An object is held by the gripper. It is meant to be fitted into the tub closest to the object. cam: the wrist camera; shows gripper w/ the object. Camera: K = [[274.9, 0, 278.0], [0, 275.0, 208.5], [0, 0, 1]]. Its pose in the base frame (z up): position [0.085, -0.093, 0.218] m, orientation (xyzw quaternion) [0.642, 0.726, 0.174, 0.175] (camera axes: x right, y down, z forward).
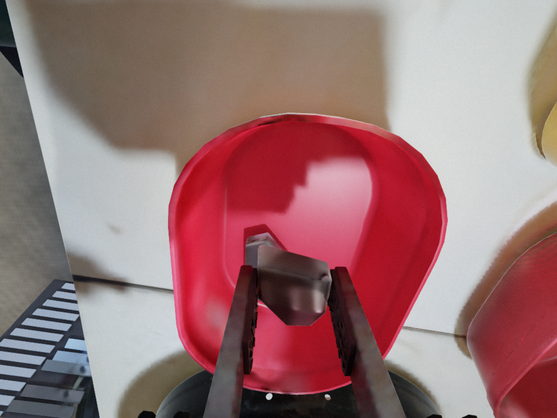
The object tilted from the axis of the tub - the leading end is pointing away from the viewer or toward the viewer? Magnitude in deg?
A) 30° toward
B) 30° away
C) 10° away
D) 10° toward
D
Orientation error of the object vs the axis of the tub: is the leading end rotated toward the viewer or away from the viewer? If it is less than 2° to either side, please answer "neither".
toward
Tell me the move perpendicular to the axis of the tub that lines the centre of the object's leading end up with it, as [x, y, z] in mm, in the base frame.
[22.6, 3.6, 0.0]
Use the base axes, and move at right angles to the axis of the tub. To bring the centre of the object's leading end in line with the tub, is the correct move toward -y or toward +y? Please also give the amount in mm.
+y, 3.6 mm
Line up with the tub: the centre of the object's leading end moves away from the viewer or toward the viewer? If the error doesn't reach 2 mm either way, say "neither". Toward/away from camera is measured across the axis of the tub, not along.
away
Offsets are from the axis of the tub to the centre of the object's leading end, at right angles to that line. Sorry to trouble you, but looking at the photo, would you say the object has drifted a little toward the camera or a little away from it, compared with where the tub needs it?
toward
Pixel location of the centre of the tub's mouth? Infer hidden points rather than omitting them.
(293,296)
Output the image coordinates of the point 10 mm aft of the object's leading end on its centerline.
(293,297)
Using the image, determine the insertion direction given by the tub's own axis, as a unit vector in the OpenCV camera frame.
[0.03, -0.48, 0.88]
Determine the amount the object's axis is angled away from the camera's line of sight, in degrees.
53°
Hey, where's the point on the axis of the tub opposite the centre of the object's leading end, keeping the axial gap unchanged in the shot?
(293,312)
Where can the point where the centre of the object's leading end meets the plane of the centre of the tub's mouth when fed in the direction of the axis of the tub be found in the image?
(292,264)
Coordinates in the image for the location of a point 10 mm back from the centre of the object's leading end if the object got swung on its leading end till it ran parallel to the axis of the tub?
(293,294)
